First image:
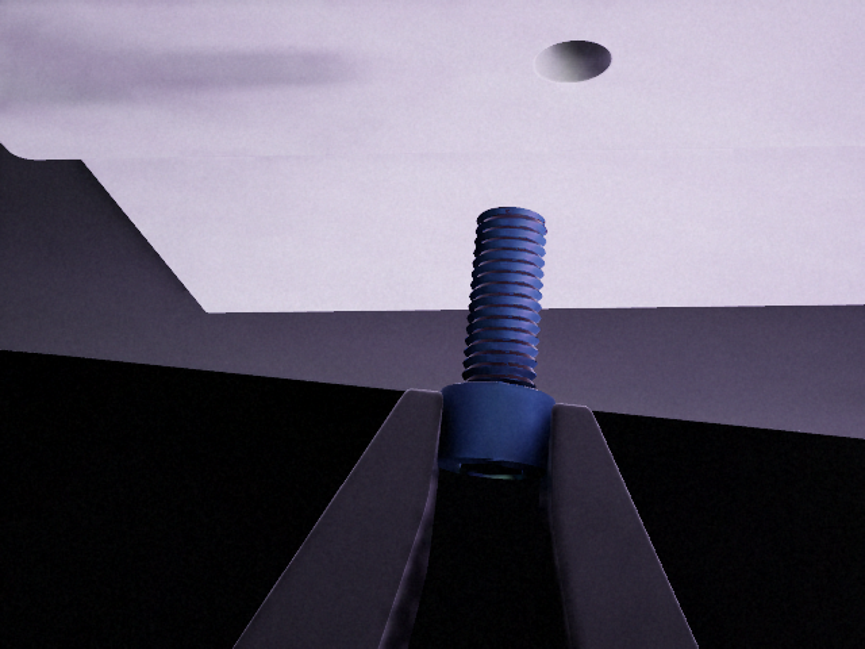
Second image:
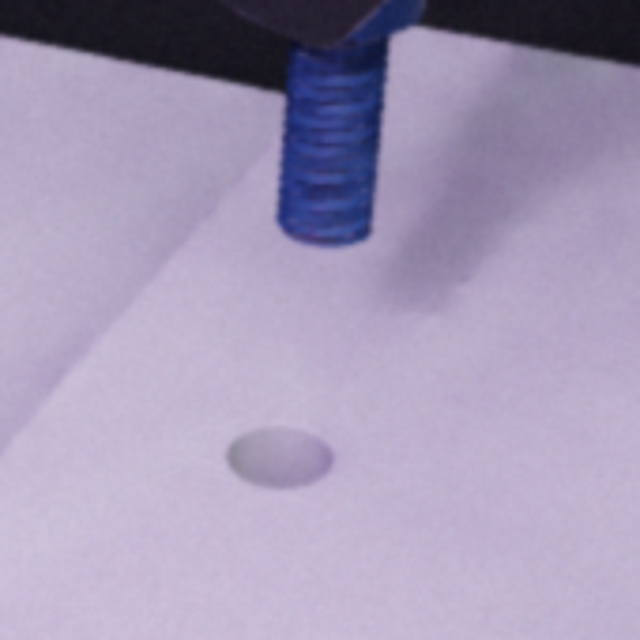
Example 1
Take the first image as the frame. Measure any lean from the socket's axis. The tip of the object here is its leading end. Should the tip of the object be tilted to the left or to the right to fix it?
The tip should be tilted to the left.
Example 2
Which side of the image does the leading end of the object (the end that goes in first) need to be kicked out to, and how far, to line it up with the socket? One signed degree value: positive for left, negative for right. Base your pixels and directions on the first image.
6°
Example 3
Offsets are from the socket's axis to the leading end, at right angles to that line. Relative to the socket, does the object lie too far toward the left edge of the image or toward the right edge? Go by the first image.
It lies too far toward the left edge.
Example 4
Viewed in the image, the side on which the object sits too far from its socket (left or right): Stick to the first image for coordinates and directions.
Left
